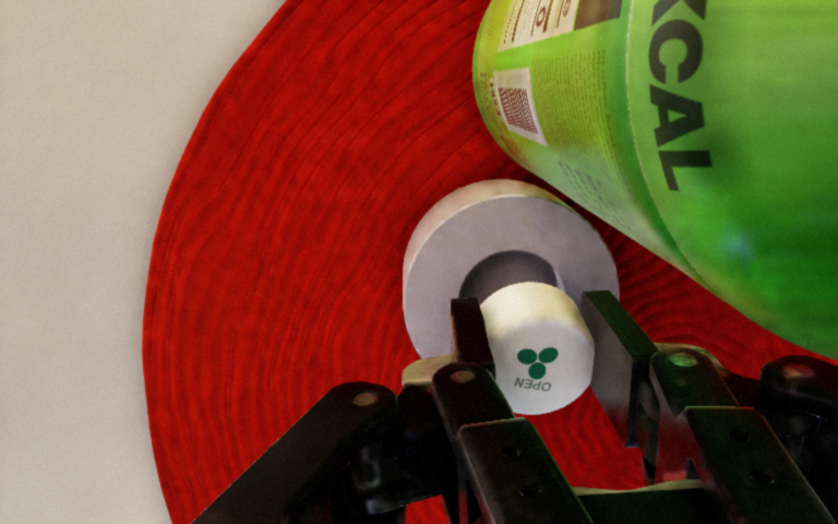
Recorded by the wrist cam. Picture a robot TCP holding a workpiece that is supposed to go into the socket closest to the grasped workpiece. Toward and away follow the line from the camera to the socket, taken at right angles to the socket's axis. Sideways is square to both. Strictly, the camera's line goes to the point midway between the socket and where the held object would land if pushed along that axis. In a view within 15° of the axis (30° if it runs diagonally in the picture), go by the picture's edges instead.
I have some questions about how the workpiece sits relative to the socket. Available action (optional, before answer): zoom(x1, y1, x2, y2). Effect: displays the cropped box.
zoom(400, 190, 640, 430)
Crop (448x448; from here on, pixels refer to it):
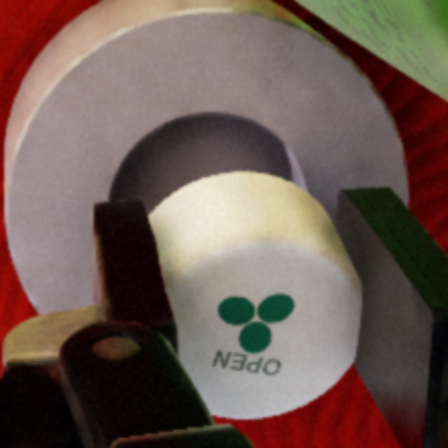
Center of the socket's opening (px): (207, 209)
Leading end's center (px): (232, 261)
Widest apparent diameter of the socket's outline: 202 px
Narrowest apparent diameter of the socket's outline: 188 px
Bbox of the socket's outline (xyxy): [107, 112, 307, 302]
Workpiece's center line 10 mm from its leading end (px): (245, 300)
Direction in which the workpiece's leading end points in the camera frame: [-0.04, -0.44, 0.90]
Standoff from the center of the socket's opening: 17 mm
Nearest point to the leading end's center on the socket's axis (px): (226, 248)
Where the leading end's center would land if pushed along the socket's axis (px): (212, 221)

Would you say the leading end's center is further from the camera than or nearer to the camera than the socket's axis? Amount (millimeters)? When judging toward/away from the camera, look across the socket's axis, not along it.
2 mm further

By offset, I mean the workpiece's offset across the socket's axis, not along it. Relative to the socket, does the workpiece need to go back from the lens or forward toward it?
Forward toward the lens, 2 mm.

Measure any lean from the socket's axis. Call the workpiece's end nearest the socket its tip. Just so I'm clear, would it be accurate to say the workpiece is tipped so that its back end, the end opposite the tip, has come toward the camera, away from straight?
No

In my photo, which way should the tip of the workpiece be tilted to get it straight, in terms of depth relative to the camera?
Away from the camera
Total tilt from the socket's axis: 11 degrees
